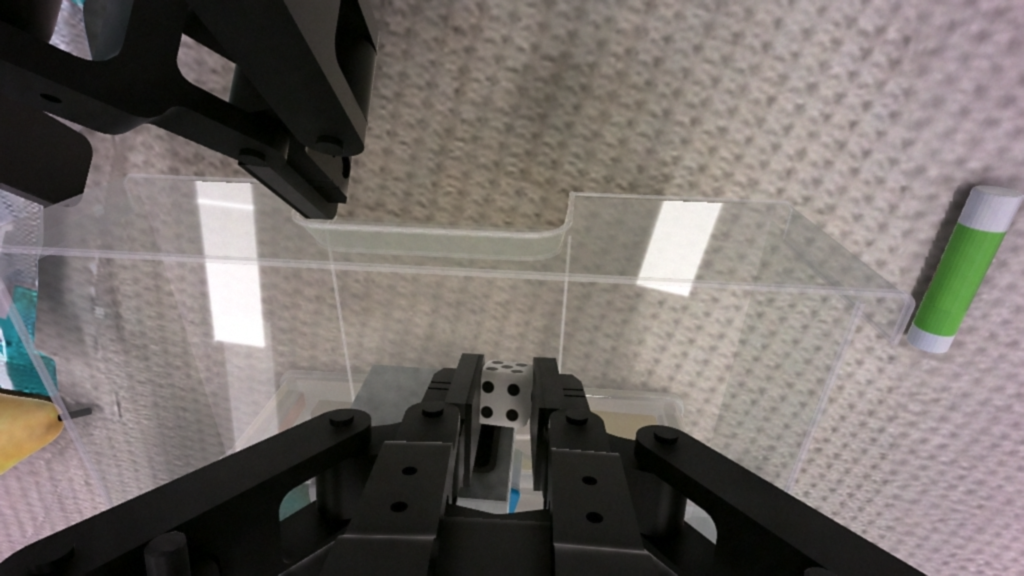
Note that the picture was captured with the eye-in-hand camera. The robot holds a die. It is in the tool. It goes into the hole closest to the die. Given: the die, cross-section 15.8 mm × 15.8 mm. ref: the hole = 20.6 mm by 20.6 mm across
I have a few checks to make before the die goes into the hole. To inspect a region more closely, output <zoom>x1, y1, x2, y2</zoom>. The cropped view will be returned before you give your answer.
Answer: <zoom>310, 260, 590, 540</zoom>
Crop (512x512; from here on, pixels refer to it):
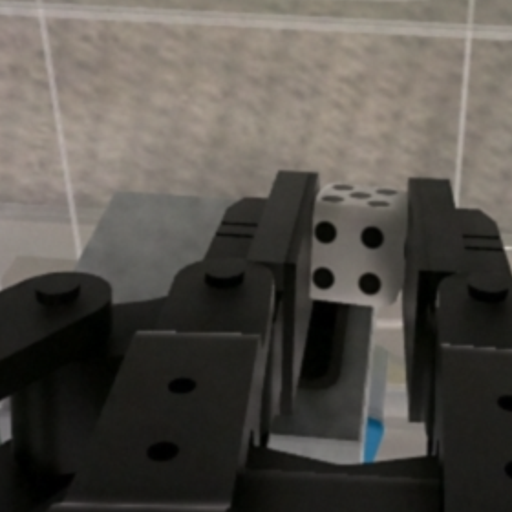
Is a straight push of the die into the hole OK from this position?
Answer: No. Tilt the die's tail end 2 degrees left and 21 degrees toward the camera, pivoting on its leading end. Roll it 7 degrees counterclockwise, as seen from its tail end. Shift the die 14 mm left and 2 mm toward the camera. Then guide it straight in.
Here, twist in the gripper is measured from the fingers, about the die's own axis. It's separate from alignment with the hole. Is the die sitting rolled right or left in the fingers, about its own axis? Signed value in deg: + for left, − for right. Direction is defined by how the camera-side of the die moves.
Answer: 10
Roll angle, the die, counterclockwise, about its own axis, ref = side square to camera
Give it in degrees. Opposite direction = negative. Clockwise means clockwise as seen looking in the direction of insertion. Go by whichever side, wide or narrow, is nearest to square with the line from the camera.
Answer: -11
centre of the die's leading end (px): (355, 289)
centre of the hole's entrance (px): (271, 327)
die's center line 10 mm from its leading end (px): (358, 230)
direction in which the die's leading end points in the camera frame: [-0.05, 0.99, 0.12]
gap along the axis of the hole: 6 mm
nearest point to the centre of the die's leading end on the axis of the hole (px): (271, 300)
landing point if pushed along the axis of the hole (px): (354, 315)
